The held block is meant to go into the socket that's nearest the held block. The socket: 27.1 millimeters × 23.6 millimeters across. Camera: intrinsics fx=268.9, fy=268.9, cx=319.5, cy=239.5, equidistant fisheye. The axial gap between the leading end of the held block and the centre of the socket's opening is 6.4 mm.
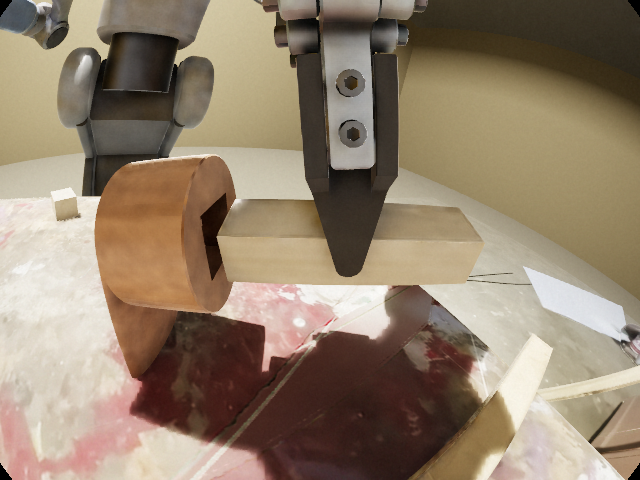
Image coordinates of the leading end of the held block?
(230, 238)
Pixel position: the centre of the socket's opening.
(218, 233)
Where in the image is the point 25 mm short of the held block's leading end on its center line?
(303, 240)
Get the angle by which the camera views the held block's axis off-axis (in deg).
73
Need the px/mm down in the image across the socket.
2.7
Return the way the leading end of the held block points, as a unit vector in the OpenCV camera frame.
[-1.00, -0.02, -0.03]
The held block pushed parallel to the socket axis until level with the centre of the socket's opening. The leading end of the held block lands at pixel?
(213, 238)
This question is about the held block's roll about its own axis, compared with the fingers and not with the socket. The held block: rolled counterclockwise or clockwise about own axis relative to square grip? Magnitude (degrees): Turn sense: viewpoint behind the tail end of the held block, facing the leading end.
9° counterclockwise
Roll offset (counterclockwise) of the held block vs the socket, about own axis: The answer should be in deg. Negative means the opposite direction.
12
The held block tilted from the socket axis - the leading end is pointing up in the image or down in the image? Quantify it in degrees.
1° up
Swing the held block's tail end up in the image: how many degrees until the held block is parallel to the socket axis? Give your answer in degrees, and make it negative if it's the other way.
1
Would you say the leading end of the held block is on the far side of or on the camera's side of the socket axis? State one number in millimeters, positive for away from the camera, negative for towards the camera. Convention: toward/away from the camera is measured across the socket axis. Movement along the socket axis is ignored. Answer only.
-4.9
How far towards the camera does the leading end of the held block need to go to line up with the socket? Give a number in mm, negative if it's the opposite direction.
-4.9
